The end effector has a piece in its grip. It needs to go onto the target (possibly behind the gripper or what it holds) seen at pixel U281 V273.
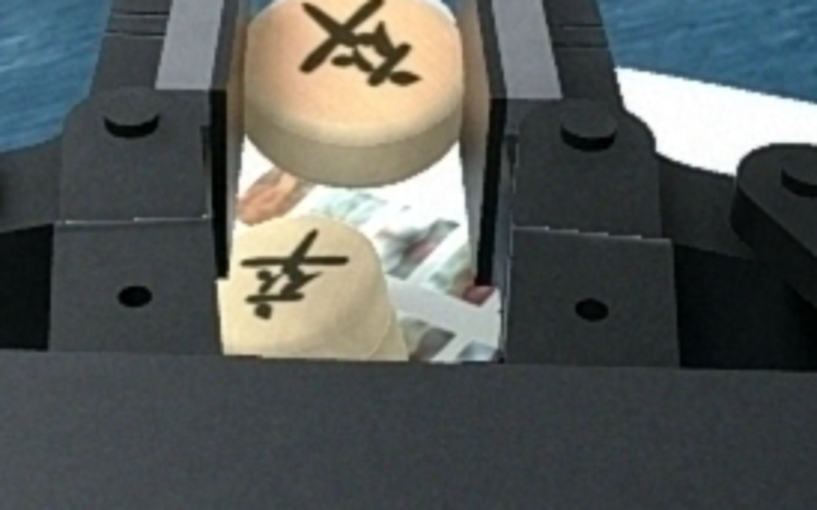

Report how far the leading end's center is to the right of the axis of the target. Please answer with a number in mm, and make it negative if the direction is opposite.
13.6

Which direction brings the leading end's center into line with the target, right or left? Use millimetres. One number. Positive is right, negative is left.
-13.6

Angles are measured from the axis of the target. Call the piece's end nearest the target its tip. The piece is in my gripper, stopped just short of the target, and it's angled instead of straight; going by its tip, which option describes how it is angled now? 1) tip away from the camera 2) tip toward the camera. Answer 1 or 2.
1

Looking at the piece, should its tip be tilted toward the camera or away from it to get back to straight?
toward

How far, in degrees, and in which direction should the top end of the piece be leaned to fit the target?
13° to the left

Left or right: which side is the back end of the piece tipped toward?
Right

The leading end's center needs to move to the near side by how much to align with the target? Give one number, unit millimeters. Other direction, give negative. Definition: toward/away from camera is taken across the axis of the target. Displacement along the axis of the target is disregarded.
-15.7

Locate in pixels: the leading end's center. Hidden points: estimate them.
[351, 114]

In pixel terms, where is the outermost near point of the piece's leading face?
[374, 195]

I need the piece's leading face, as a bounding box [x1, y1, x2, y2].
[238, 39, 464, 196]

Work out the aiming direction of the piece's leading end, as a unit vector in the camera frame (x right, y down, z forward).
[-0.01, 0.75, 0.66]

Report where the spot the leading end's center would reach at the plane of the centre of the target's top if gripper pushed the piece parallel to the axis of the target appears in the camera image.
[410, 320]

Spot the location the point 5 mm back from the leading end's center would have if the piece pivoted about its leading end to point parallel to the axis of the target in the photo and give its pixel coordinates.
[341, 78]
